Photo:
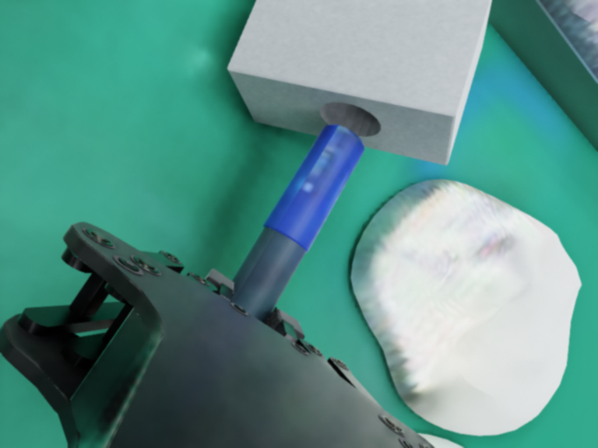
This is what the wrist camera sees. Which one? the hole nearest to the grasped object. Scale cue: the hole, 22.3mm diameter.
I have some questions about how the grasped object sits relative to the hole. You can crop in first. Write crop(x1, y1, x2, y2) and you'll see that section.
crop(200, 40, 450, 290)
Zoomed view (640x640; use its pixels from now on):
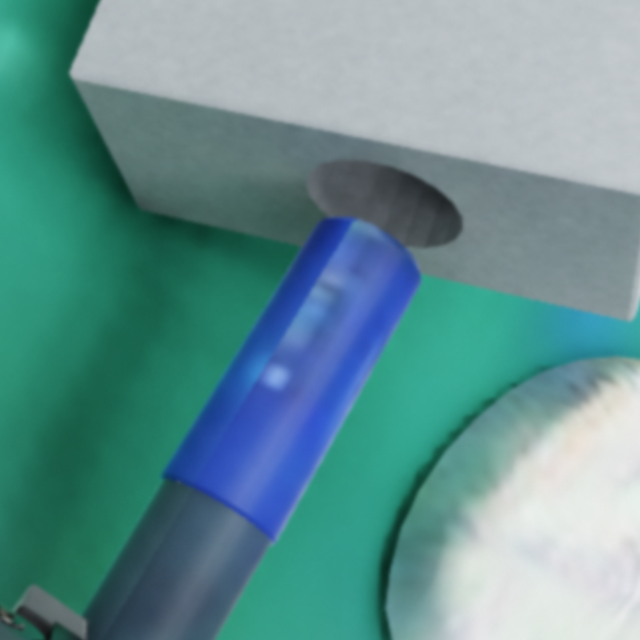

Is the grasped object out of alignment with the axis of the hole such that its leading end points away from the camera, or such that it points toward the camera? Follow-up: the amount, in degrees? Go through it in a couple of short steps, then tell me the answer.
If it were straight, the grasped object would be seen about 65° from end-on
It's seen about 68° from end-on
Its tail end leans 68 - 65 = 3° away from the camera, so its leading end points toward the camera
Final answer: 3 degrees toward

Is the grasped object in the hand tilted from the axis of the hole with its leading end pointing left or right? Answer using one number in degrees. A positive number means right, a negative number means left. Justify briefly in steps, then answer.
Leading end at [372, 248]
50 mm back along its center line: [186, 561]
If it were straight, that would be at [251, 589]
The difference has a component of 70.8 px left
At about 7.8 px/mm, that's 70.8 / 7.8 = 9.1 mm
Its tail end leans asin(9.1 / 50) = 10° that way, so its leading end points right
Final answer: 10
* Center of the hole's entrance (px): [383, 205]
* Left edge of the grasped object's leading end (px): [319, 219]
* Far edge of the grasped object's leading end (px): [364, 269]
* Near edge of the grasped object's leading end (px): [379, 224]
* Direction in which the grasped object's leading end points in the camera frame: [0.50, -0.84, 0.21]
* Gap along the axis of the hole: 6.6 mm
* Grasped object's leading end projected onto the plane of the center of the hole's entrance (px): [386, 206]
